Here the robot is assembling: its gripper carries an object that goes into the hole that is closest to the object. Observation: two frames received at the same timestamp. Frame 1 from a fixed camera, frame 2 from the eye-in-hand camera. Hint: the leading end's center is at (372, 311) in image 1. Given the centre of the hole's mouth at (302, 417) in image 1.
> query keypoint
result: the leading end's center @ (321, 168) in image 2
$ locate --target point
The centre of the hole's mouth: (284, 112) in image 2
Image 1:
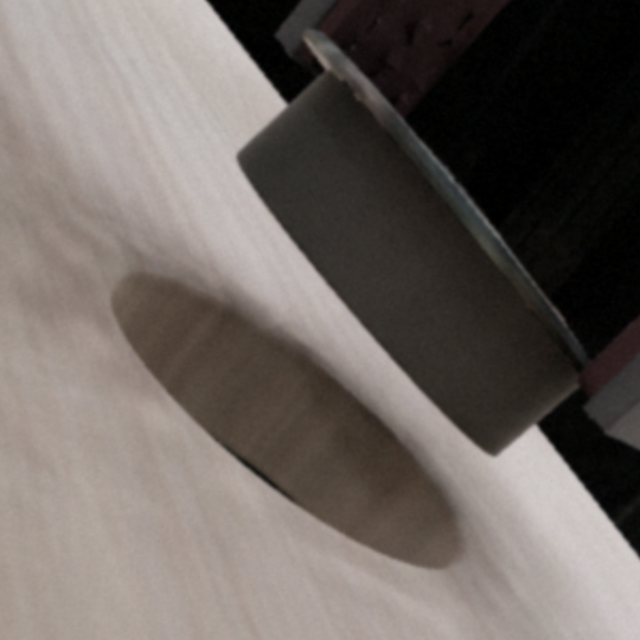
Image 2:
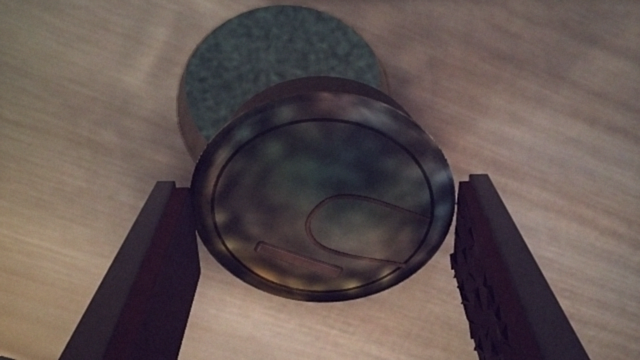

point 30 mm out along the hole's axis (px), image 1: (486, 192)
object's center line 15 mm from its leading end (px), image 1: (474, 221)
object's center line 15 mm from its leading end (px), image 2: (321, 216)
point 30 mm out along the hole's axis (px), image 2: (289, 174)
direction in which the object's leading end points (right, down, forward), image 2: [0.01, -0.59, 0.81]
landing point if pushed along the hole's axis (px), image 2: (317, 145)
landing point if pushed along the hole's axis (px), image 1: (308, 389)
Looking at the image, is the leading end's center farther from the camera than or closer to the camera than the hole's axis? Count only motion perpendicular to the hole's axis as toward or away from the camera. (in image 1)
farther
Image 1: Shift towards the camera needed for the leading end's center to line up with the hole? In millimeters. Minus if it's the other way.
10.4
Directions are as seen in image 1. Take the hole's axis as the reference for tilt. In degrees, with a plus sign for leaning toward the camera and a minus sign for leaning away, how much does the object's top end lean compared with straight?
-6°
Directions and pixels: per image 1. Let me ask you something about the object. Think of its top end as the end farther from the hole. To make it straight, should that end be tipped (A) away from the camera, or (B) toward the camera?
B
